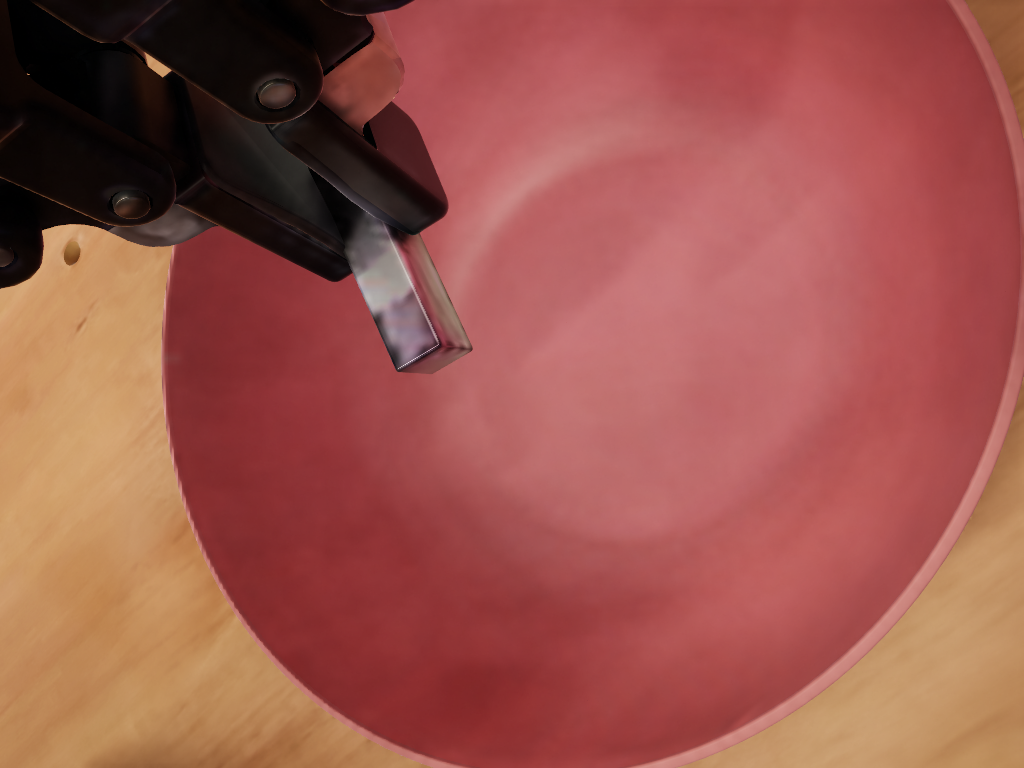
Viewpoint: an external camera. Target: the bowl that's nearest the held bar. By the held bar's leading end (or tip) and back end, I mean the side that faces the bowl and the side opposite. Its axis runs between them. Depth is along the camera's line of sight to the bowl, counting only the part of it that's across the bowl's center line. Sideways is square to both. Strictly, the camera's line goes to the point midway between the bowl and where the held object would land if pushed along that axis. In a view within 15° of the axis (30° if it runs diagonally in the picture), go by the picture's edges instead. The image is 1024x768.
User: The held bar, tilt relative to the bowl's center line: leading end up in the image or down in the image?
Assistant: up
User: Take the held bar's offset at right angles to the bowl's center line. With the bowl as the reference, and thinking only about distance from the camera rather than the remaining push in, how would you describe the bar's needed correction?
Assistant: Closer to the camera
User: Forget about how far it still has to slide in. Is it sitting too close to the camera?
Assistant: No
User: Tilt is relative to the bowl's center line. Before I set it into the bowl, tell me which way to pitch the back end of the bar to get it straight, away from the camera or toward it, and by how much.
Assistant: Away from the camera by 7°
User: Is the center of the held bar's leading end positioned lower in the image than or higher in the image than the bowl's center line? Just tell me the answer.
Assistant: higher
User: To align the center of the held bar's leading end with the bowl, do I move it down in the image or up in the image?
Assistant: down
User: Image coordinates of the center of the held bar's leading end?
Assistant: (385, 216)
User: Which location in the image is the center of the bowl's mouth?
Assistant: (496, 284)
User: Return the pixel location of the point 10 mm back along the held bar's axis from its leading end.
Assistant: (353, 205)
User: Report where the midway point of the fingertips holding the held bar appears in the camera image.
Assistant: (376, 203)
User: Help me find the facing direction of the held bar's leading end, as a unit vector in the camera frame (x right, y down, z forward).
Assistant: [0.40, 0.01, 0.91]
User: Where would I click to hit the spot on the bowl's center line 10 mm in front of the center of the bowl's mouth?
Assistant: (467, 271)
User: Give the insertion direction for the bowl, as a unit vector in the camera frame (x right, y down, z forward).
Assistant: [0.47, 0.13, 0.87]
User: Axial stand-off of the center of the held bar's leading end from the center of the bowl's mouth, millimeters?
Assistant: 17.3 mm
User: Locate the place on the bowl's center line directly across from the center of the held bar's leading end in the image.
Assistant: (445, 260)
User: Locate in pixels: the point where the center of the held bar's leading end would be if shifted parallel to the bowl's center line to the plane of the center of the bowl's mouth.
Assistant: (440, 242)
